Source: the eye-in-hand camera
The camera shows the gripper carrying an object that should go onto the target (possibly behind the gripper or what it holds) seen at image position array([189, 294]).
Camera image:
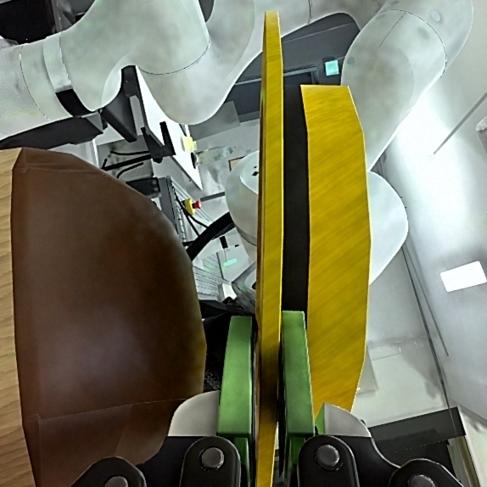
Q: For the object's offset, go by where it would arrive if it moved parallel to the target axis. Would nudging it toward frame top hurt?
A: Yes
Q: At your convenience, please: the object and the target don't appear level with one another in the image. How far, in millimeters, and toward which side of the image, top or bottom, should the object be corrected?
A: Toward the bottom, 11.2 mm
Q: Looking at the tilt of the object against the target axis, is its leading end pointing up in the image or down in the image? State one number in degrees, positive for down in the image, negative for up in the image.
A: -16
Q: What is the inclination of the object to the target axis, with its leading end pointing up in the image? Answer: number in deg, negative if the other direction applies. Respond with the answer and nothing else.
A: 16
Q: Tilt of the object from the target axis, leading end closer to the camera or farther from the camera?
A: closer
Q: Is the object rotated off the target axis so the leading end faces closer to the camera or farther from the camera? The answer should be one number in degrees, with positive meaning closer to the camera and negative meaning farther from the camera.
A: 5
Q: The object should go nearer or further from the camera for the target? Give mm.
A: Nearer, 14.7 mm.
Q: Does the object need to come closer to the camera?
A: Yes.
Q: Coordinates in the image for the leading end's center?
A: (258, 250)
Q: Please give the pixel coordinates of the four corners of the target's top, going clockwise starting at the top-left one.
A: (167, 229), (191, 255), (210, 355), (186, 345)
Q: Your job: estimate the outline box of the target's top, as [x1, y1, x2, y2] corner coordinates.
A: [167, 229, 210, 355]
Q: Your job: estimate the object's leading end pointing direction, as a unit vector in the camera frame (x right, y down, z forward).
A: [-1.00, -0.02, 0.01]
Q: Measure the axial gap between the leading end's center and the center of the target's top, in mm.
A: 32.7
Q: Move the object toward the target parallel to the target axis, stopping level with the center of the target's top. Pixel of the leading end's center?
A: (190, 268)
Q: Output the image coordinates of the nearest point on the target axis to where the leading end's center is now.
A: (262, 275)
